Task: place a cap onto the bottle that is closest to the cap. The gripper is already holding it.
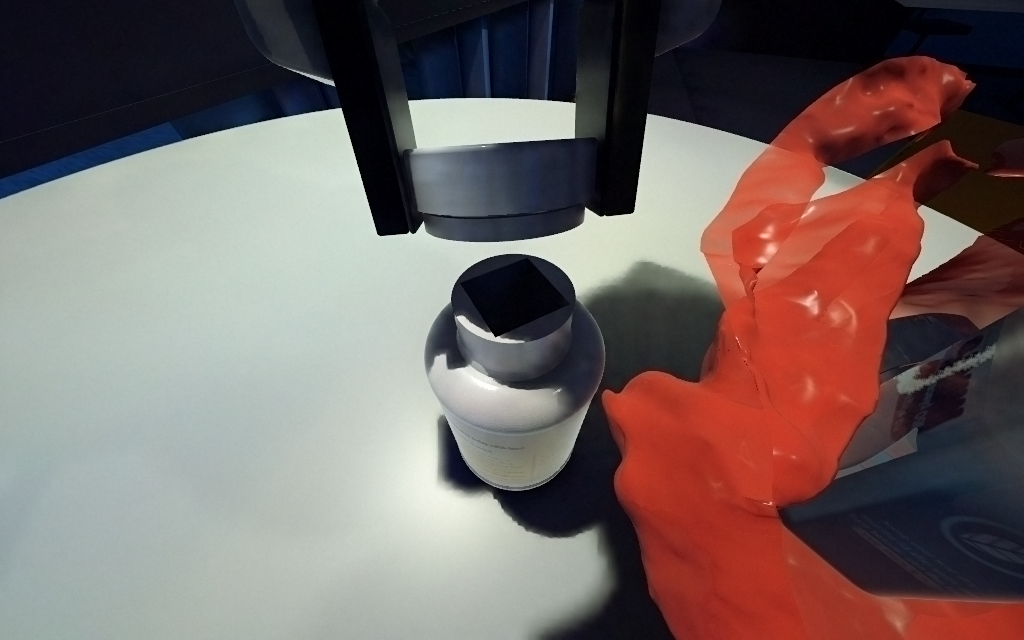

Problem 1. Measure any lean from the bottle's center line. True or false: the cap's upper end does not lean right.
true

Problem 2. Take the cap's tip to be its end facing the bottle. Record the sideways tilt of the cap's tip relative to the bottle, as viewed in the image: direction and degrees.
Right, 2°

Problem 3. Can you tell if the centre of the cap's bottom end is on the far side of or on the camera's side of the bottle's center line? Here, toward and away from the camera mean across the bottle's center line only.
Far side

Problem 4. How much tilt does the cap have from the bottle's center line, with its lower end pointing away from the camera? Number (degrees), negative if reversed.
-21
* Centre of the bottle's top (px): [513, 292]
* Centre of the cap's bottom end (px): [504, 220]
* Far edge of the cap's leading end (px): [505, 206]
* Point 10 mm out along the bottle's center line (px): [512, 262]
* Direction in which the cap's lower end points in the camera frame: [0.06, 0.87, 0.49]

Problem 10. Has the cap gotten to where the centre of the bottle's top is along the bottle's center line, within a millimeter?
No
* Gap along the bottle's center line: 16.3 mm
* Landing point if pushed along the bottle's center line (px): [506, 273]
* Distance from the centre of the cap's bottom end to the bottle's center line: 7.7 mm
